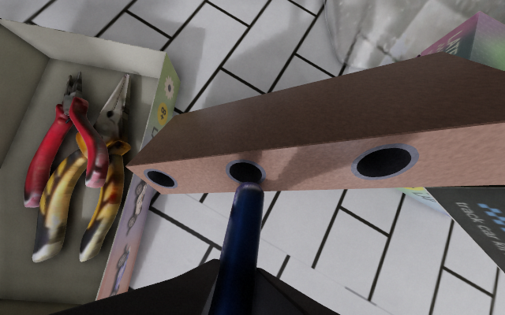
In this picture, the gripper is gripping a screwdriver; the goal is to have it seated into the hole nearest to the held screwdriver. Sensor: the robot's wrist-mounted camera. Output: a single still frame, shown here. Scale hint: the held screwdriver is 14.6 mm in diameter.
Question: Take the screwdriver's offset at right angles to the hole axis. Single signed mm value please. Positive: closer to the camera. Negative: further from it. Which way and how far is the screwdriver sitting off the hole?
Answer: -7
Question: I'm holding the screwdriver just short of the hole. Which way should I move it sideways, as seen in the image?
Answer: Left.
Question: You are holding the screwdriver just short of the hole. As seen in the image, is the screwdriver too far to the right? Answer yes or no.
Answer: Yes
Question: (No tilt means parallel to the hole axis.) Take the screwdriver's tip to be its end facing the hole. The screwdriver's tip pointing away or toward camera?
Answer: toward
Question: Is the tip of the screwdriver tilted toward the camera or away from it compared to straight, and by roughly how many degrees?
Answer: Toward the camera, 5°
